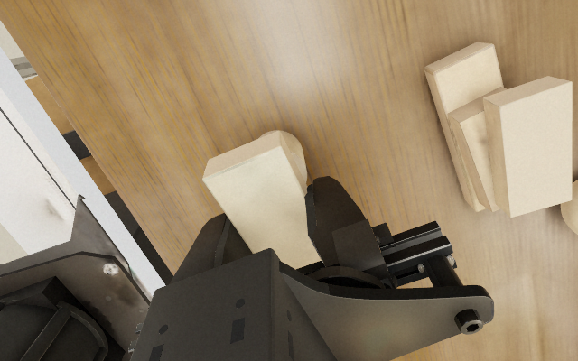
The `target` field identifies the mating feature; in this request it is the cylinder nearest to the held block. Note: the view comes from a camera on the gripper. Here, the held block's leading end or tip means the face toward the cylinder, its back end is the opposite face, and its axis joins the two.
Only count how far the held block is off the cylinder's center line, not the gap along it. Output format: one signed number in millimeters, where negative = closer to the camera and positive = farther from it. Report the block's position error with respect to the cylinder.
-1.6
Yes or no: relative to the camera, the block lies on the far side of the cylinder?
No
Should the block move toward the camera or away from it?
away
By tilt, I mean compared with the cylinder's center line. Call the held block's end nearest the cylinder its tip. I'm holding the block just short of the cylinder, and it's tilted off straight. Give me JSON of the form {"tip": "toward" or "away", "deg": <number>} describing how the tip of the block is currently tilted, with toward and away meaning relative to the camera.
{"tip": "toward", "deg": 5}
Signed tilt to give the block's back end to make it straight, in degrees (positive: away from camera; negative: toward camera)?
-5°
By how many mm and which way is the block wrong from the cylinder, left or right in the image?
0.8 mm left
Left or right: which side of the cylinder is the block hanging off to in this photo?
left
